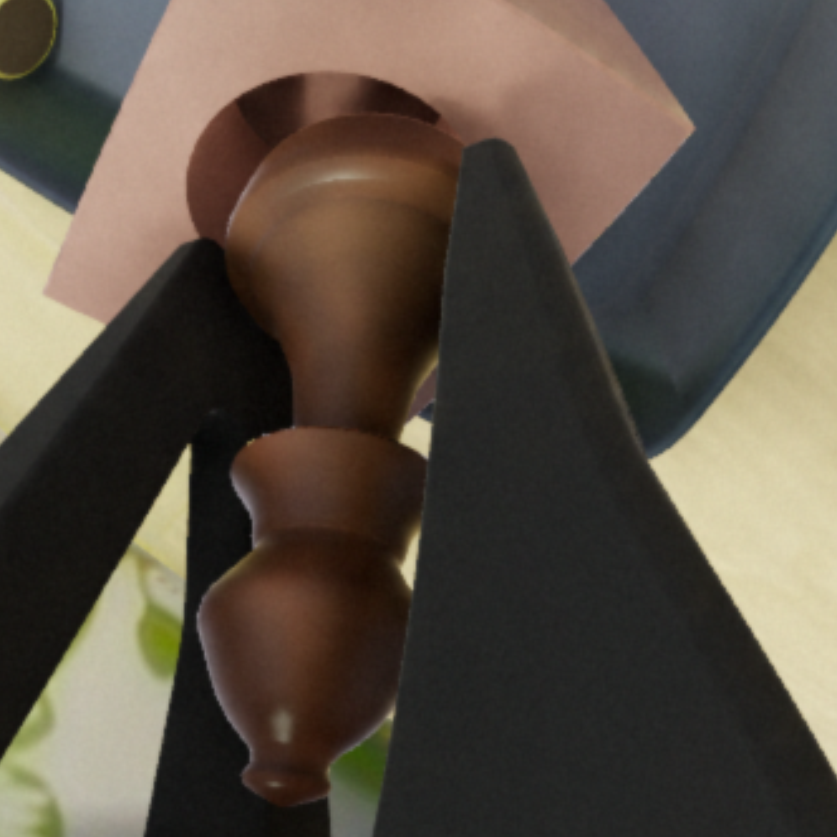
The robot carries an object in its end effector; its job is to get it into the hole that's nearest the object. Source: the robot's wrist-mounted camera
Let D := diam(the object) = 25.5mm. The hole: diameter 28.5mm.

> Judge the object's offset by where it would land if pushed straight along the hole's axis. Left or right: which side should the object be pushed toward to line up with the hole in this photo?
left
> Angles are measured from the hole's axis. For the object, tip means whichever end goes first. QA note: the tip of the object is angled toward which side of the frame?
Right
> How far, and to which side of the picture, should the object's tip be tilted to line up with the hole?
4° to the left
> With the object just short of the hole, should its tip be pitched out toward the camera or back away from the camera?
Back away from the camera
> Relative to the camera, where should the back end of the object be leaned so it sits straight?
Toward the camera
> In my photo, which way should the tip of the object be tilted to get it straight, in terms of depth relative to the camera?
Away from the camera
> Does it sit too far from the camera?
No.
